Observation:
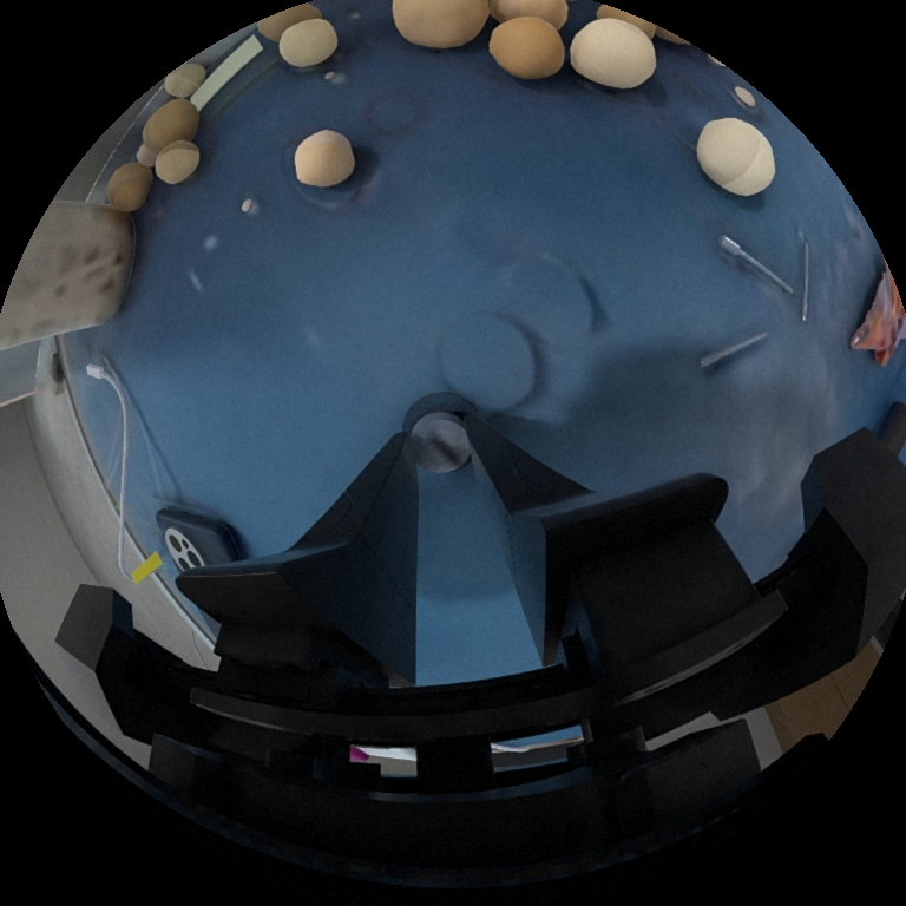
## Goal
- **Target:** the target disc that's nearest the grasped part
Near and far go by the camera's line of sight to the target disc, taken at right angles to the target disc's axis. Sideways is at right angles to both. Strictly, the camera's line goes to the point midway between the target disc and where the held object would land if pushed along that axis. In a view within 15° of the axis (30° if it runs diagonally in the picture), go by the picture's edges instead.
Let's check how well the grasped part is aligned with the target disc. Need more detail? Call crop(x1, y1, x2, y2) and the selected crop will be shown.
crop(360, 350, 500, 490)
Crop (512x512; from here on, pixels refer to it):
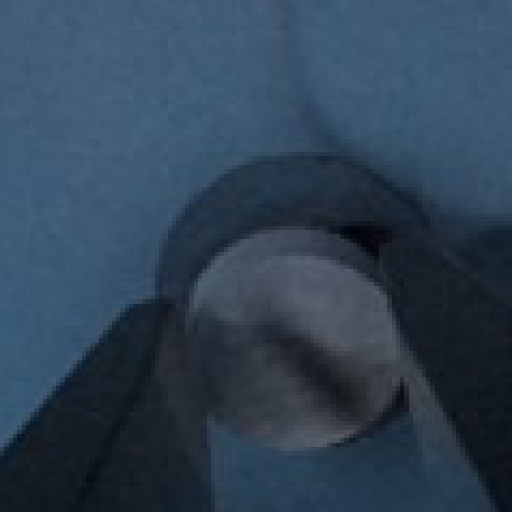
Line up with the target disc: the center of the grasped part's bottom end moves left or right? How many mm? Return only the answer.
0.4 mm left
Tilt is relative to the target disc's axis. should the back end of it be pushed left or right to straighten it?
left
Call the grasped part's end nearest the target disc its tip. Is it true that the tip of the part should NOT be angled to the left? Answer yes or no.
yes
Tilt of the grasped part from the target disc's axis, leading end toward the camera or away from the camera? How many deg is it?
3.2° toward
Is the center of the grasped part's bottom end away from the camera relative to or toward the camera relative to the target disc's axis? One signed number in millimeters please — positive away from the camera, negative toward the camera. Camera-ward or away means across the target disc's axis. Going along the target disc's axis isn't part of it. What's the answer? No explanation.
-0.2
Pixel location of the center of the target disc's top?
[300, 307]
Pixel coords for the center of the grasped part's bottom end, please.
[293, 325]
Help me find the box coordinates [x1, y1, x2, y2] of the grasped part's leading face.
[186, 227, 399, 415]
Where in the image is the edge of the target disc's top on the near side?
[378, 178]
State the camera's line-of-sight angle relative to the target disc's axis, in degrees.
20.4
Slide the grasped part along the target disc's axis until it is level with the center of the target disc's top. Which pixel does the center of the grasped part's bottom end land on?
[304, 307]
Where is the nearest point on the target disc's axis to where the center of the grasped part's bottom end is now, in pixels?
[289, 325]
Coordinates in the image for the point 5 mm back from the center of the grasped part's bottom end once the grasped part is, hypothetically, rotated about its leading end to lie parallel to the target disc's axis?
[283, 342]
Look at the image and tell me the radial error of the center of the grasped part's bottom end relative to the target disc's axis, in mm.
0.4
